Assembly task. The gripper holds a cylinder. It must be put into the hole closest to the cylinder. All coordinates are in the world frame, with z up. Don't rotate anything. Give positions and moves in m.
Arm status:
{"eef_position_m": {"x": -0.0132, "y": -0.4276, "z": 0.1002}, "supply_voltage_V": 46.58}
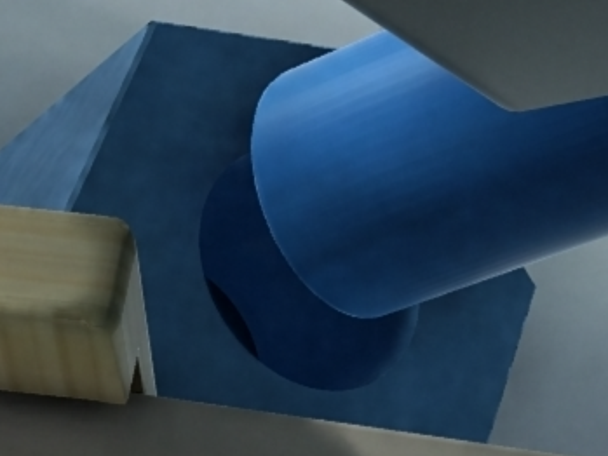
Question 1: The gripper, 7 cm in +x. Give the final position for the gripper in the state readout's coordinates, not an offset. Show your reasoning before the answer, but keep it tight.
Now at {"x": -0.0132, "y": -0.4276, "z": 0.1002}
Move by {"x": 0.0700, "y": 0.0000, "z": 0.0000}
x: -0.0132 + 0.0700 = 0.0568
y: -0.4276 + 0.0000 = -0.4276
z: 0.1002 + 0.0000 = 0.1002
So: {"x": 0.0568, "y": -0.4276, "z": 0.1002}
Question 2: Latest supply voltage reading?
46.58 V
